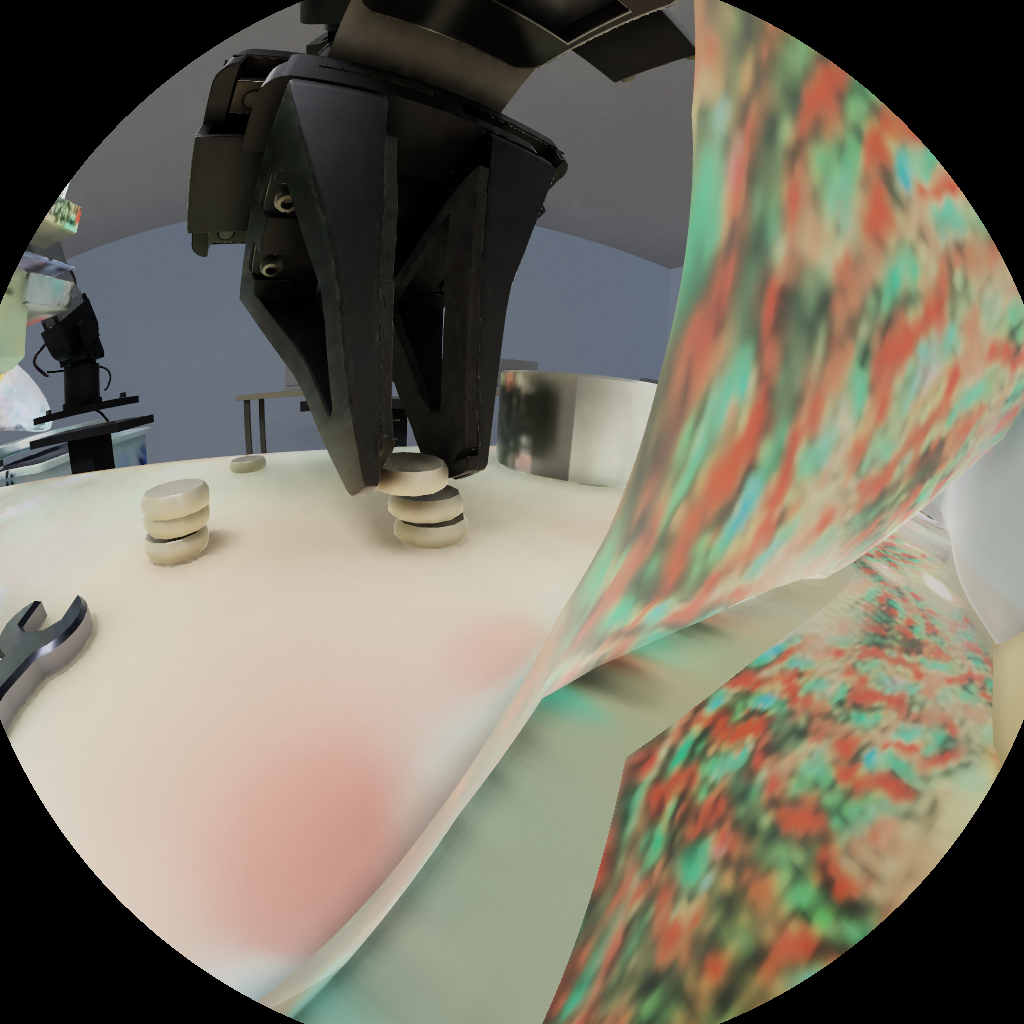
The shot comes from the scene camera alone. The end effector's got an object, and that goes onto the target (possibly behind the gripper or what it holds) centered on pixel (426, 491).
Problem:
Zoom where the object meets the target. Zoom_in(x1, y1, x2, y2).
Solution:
zoom_in(310, 400, 520, 610)
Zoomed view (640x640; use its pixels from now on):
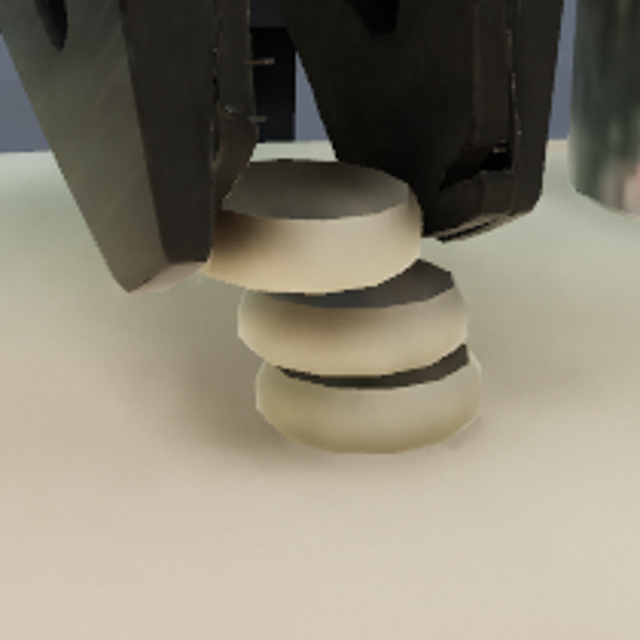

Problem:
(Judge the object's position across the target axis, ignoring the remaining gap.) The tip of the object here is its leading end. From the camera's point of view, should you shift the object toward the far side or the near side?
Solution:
The far side

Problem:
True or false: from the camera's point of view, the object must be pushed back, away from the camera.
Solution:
True

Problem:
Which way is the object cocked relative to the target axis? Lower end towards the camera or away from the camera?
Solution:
Away

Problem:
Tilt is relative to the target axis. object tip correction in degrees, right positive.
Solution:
2
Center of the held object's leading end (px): (298,253)
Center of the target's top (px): (353,278)
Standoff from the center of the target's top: 3 mm
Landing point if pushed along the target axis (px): (299,295)
